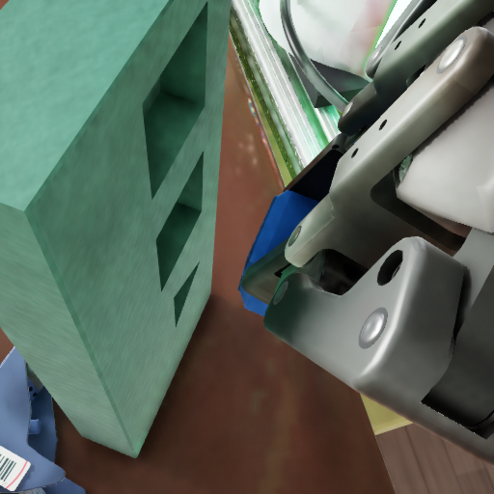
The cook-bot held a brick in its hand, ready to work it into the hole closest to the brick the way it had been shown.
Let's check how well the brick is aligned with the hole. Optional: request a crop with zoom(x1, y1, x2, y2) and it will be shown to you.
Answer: zoom(80, 40, 350, 310)
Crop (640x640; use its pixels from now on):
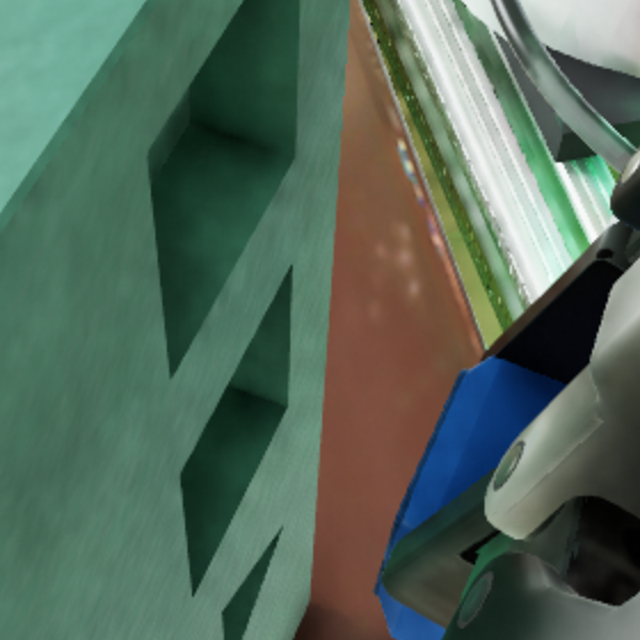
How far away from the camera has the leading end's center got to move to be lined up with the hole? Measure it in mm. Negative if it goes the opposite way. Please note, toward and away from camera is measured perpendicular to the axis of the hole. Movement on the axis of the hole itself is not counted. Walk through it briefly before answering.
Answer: Leading end at (416, 483), hole at (240, 436)
Gap along the axis ≈ 26.3 mm
Pushed straight in, it lands at (242, 419)
Its miss has a component of 4.7 px toward the camera
Scale that way ≈ 1.57 px/mm
Offset = 4.7 / 1.57 = 3.0 mm
=> 3.0
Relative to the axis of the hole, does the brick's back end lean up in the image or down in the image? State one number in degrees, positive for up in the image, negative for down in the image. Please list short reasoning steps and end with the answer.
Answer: Leading end at (416, 483)
10 mm back along its center line: (483, 510)
If it were straight, that would be at (484, 507)
The difference has a component of 2.7 px down in the image
At about 7.23 px/mm, that's 2.7 / 7.23 = 0.4 mm
Its back end leans asin(0.4 / 10) = 2° that way, so its leading end points up in the image
=> -2
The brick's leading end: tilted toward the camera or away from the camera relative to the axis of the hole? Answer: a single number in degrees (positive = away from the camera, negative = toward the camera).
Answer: -2
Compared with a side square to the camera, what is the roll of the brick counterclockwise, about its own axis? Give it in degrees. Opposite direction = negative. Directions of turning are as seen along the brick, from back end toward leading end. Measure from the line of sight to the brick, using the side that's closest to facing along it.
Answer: -31
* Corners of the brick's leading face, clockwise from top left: (467, 353), (434, 456), (367, 606), (395, 515)
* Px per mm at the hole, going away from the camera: 1.5
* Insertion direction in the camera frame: [-0.93, -0.34, 0.10]
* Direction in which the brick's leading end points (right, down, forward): [-0.92, -0.38, 0.06]
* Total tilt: 3 degrees
